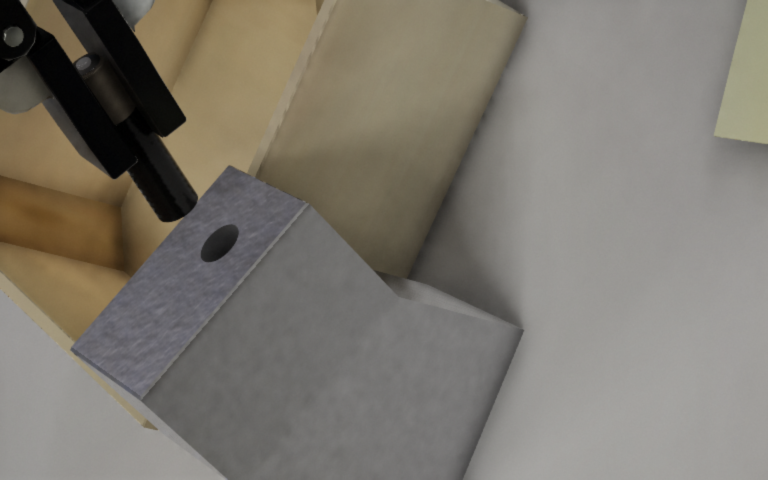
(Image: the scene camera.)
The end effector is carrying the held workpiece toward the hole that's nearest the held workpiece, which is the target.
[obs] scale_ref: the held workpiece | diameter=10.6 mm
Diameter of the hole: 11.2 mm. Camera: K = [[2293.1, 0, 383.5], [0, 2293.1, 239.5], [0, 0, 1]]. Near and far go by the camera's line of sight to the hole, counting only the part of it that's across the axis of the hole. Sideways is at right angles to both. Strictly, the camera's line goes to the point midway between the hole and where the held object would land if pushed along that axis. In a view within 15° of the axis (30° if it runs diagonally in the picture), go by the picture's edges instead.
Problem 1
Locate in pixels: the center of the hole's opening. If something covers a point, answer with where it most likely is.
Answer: (219,243)

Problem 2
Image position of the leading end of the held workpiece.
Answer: (178,207)

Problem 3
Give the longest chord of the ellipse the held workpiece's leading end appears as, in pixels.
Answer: 46 px

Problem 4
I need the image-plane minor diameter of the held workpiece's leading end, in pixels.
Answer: 23 px

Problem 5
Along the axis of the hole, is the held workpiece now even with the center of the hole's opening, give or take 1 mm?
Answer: No

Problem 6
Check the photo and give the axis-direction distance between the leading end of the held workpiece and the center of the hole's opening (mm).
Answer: 13 mm

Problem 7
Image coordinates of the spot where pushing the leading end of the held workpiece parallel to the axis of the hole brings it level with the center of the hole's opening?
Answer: (212,240)

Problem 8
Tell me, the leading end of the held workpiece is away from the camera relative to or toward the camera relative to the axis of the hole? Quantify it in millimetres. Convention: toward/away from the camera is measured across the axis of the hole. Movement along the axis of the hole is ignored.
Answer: Away, 3 mm

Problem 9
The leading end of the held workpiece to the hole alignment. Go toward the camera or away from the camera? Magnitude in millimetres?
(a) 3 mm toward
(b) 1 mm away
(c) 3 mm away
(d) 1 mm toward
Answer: a

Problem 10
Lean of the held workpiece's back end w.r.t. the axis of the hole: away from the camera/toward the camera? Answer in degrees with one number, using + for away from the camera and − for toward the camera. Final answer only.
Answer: -1

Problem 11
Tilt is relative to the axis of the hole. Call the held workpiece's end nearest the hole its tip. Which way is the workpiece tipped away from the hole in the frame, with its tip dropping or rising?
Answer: dropping

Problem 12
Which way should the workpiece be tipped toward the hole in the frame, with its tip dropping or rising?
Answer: rising
